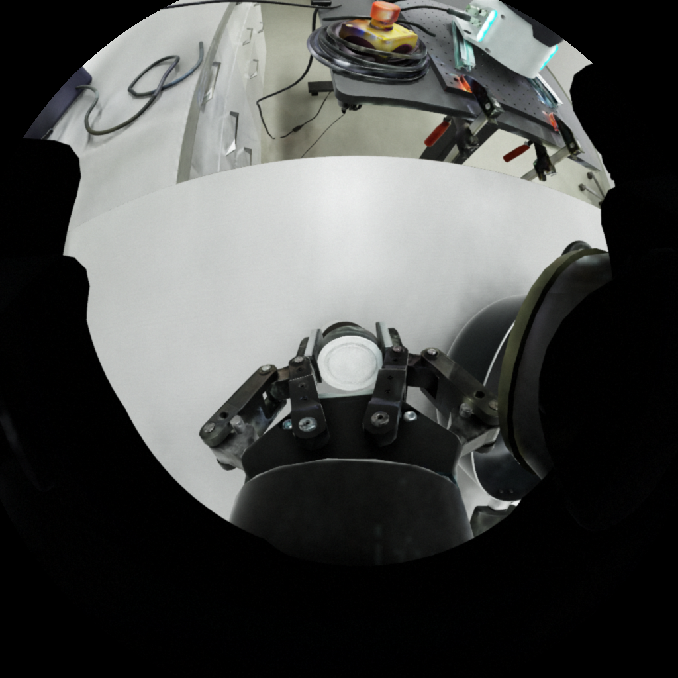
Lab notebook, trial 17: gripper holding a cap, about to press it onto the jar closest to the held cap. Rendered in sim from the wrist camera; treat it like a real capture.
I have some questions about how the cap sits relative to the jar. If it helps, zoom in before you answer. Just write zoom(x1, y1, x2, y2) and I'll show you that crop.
zoom(310, 290, 420, 400)
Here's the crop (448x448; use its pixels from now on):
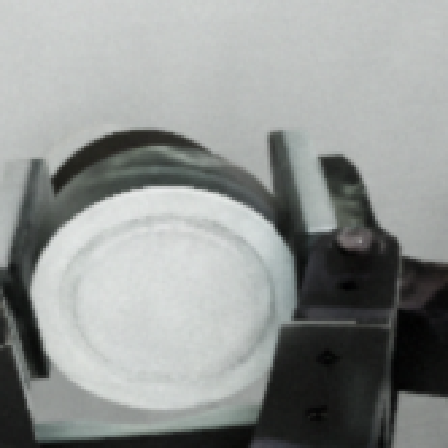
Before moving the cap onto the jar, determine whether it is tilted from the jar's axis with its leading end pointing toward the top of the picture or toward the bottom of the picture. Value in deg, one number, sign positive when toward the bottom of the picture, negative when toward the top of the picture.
-26
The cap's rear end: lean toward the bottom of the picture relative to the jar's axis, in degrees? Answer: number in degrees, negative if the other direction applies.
26
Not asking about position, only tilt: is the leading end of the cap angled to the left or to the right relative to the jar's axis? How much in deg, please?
Right, 5°
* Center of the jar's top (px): (143, 239)
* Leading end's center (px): (163, 260)
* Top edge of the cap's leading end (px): (166, 145)
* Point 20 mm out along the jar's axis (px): (158, 254)
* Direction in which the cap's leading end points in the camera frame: [0.01, -0.51, 0.86]
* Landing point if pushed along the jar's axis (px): (144, 240)
